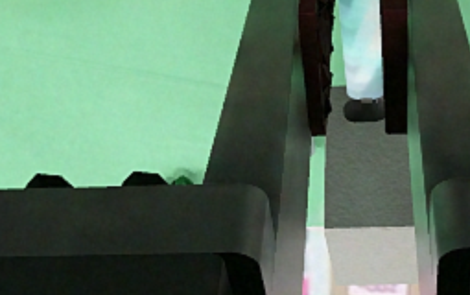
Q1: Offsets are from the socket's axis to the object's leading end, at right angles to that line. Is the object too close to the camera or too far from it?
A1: Too close
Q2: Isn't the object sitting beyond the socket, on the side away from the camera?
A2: No
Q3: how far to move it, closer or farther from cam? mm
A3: farther, 3 mm
